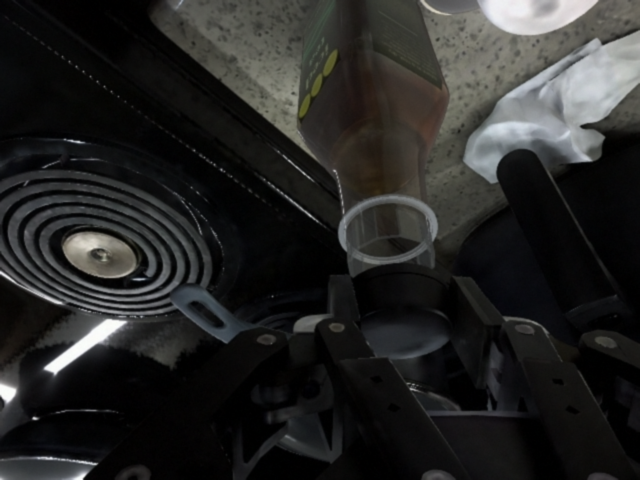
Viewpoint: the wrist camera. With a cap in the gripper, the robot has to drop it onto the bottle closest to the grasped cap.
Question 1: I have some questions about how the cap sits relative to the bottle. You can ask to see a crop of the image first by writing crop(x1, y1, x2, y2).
crop(310, 210, 480, 380)
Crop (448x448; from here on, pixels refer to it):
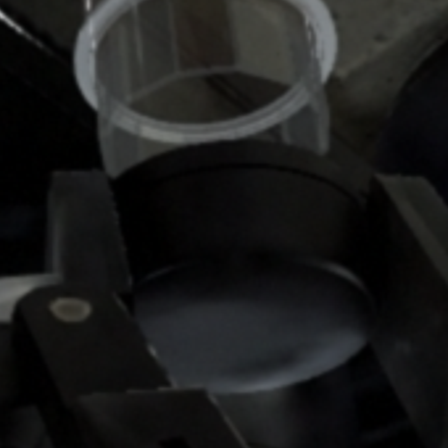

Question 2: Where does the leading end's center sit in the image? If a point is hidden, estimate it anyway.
(222, 219)

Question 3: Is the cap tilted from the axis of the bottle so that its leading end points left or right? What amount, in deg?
0 degrees

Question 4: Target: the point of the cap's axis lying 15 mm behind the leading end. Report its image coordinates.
(235, 312)

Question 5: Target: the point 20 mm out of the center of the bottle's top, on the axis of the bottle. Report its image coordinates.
(229, 261)

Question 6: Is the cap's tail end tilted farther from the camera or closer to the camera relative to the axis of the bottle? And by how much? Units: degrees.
Farther, 1 degree

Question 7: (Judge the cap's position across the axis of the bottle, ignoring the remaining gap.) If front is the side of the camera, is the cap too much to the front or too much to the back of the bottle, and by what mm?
Too much to the back, 6.6 mm.

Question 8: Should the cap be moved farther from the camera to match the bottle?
No

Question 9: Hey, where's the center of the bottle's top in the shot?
(214, 143)

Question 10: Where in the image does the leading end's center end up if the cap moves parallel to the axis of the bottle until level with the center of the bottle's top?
(216, 171)
